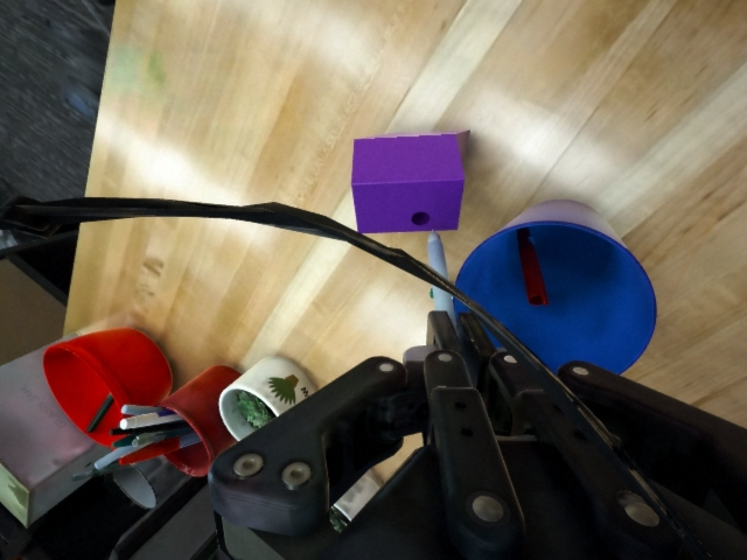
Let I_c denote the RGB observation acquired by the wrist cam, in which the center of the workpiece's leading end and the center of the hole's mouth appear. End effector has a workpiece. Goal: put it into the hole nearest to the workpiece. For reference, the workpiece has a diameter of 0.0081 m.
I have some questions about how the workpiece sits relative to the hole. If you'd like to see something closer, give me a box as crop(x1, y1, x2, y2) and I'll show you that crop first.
crop(360, 190, 480, 310)
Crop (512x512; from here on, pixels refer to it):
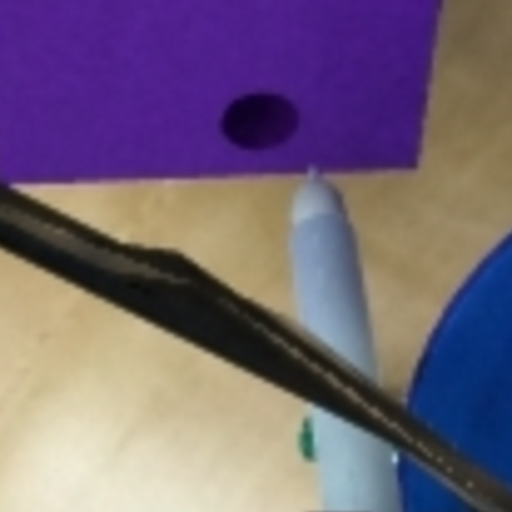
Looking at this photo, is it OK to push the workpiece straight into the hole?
Not yet. Swing the workpiece's back end 7° away from the camera, pivoting on its leading end. Shift the workpiece 6 mm left and 2 mm toward the camera. Then slide it straight in.
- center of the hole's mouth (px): (259, 121)
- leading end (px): (312, 167)
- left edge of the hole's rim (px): (220, 126)
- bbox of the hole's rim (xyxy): [220, 92, 299, 150]
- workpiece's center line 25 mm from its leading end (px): (331, 300)
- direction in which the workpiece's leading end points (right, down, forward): [0.02, -0.71, 0.71]
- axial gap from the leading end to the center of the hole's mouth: 7 mm
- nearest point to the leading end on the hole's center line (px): (263, 160)
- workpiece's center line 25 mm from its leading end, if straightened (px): (330, 319)
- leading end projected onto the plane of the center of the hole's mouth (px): (308, 129)
